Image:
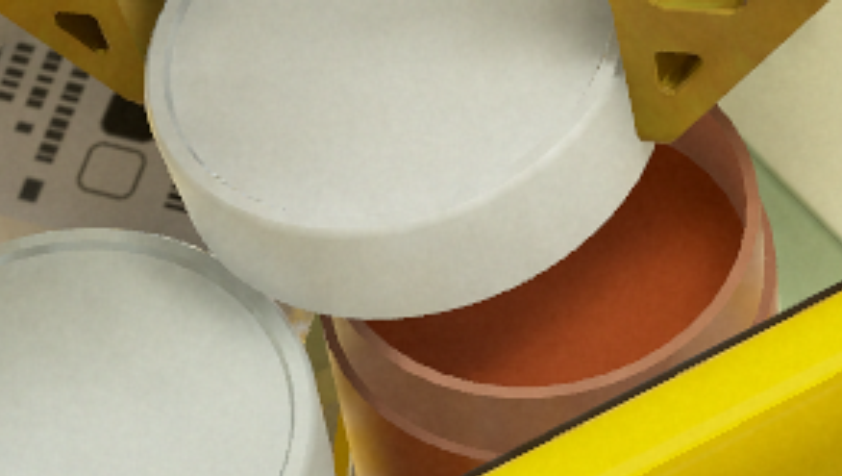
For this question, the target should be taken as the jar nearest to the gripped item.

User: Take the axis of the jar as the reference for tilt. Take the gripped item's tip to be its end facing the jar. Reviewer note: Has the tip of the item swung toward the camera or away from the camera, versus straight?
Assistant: The tip has swung 3° toward the camera.
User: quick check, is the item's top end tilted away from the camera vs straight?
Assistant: yes
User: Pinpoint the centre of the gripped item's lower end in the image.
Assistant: [421, 119]
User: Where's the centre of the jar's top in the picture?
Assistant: [537, 214]
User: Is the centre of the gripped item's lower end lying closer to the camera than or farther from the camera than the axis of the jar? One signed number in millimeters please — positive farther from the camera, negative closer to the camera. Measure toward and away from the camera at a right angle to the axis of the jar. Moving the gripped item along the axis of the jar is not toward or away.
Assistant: 9.4
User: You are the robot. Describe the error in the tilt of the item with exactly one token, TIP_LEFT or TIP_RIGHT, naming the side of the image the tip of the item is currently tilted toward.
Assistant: TIP_RIGHT
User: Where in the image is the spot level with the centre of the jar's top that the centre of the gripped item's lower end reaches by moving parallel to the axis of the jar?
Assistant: [429, 163]
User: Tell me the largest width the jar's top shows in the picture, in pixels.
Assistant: 447 px
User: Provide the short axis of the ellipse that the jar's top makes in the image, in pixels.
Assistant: 355 px
